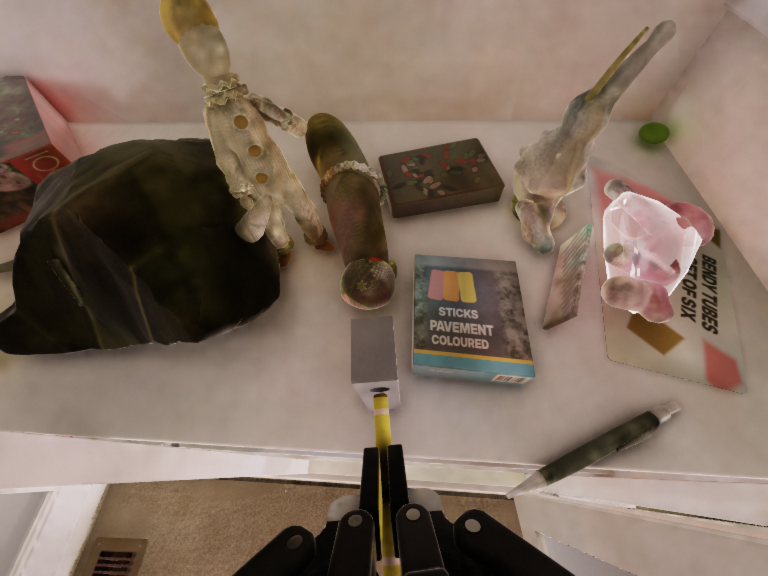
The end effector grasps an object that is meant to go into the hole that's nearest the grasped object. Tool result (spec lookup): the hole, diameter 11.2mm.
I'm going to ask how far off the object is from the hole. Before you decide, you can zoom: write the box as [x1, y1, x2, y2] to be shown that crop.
[330, 380, 430, 480]
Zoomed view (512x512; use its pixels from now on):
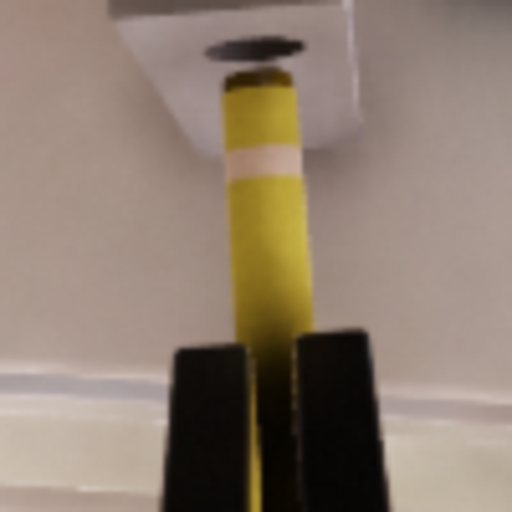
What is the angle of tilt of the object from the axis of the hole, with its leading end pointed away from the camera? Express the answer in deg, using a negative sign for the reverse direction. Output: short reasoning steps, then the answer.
If it were straight, the object would be seen about 78° from end-on
It's seen about 78° from end-on
Its back end leans 78 - 78 = 0°
So: 0
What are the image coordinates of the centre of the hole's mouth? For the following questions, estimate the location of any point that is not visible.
(254, 50)
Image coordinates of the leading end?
(257, 75)
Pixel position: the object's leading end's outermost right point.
(292, 72)
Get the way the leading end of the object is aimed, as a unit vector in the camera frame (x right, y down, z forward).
[-0.08, -0.85, 0.52]
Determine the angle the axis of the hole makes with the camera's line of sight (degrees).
77
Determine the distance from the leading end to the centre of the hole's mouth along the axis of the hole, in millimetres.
3.0
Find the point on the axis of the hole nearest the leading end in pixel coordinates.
(256, 79)
